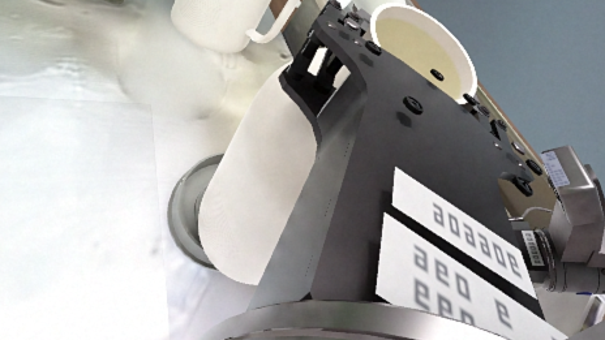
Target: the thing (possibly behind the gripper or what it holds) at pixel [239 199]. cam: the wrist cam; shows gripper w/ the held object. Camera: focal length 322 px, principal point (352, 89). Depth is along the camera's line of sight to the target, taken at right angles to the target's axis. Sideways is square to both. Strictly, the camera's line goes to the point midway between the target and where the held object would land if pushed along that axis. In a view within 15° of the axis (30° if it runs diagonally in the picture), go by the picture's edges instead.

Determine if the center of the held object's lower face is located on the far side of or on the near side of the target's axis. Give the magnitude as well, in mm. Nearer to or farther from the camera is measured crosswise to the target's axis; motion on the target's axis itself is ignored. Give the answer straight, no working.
near side, 2.6 mm
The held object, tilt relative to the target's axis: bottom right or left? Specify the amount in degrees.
right, 1°
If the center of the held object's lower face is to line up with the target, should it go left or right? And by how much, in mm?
left, 31.5 mm
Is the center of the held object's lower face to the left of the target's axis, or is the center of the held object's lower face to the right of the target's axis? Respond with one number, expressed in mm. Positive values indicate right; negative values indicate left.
31.5
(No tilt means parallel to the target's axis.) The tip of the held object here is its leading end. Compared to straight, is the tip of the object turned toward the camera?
No
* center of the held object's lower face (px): (265, 214)
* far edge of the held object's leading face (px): (300, 172)
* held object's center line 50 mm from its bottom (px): (279, 199)
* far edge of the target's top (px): (271, 167)
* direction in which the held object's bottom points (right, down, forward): [-0.46, 0.55, 0.69]
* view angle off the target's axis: 33°
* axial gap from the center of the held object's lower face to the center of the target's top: 16.2 mm
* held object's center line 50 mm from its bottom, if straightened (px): (286, 192)
